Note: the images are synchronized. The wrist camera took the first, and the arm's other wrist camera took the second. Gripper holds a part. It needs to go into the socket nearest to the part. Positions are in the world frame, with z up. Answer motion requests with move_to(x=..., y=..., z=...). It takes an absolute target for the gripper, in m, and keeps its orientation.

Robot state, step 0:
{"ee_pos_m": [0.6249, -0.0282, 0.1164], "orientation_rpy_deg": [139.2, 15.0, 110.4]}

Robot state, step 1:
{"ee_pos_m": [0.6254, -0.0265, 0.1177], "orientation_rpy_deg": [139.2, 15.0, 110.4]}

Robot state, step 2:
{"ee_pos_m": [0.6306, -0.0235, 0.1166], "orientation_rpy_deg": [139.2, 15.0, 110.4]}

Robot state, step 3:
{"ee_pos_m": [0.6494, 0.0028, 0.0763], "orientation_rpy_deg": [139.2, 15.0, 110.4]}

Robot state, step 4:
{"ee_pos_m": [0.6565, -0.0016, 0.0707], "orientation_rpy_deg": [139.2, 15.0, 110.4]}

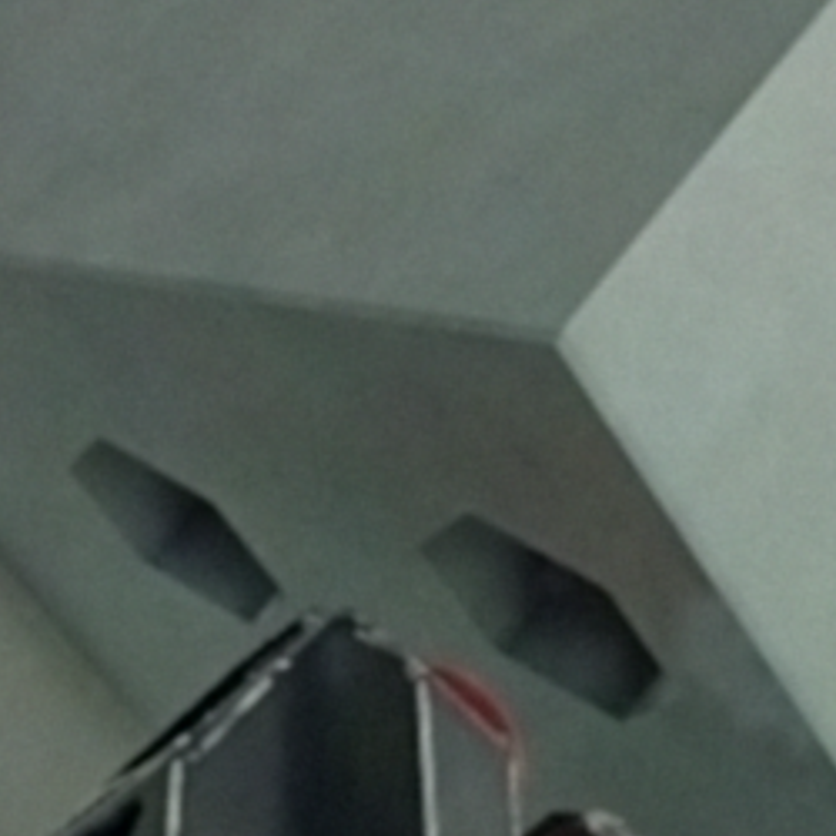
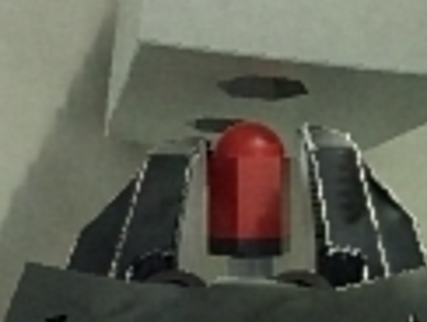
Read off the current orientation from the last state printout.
[139.2, 15.0, 110.4]

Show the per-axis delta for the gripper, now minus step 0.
[0.0316, 0.0266, -0.0457]
